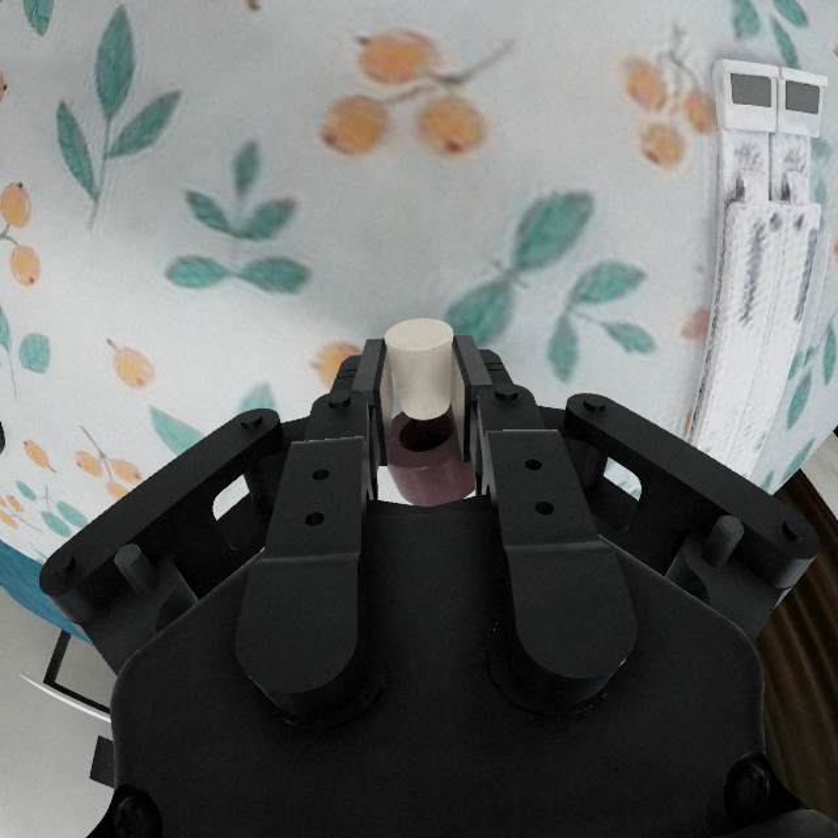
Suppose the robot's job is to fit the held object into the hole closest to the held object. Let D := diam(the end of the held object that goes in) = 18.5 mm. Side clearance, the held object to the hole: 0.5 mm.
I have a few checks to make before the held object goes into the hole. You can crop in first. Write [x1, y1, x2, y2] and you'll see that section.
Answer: [320, 340, 510, 530]
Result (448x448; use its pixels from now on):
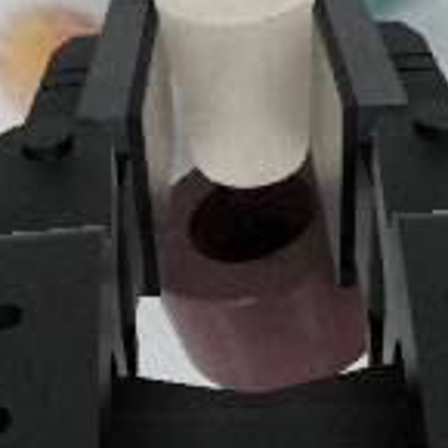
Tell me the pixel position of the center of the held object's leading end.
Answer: (250, 152)
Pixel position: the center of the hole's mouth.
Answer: (251, 214)
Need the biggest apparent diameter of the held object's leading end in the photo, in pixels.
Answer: 115 px
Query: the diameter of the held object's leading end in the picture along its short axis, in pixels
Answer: 70 px
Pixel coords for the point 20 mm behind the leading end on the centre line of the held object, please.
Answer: (238, 28)
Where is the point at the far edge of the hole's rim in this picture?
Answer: (238, 176)
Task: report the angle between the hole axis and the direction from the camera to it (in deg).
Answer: 52°
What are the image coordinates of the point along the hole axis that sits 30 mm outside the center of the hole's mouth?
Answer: (188, 40)
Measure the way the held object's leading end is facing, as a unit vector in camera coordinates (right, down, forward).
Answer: [0.09, 0.77, 0.64]
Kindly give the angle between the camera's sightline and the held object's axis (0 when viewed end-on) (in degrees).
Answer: 52°
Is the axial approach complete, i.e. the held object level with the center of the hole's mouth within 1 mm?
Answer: No
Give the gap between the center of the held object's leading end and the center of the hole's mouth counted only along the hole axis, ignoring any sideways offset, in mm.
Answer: 10.0 mm
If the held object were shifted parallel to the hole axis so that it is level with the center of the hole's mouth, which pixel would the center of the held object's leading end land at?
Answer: (269, 205)
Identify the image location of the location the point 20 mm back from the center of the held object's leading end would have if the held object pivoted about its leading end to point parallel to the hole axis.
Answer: (208, 31)
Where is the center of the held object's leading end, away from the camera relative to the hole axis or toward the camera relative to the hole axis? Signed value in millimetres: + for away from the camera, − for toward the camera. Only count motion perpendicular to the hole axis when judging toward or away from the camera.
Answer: 0.6
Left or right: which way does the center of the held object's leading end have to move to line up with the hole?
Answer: Left
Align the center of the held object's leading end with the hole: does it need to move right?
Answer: No
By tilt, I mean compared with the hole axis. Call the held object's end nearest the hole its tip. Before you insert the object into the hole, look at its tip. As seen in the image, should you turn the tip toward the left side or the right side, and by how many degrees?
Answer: The right side, 11 degrees
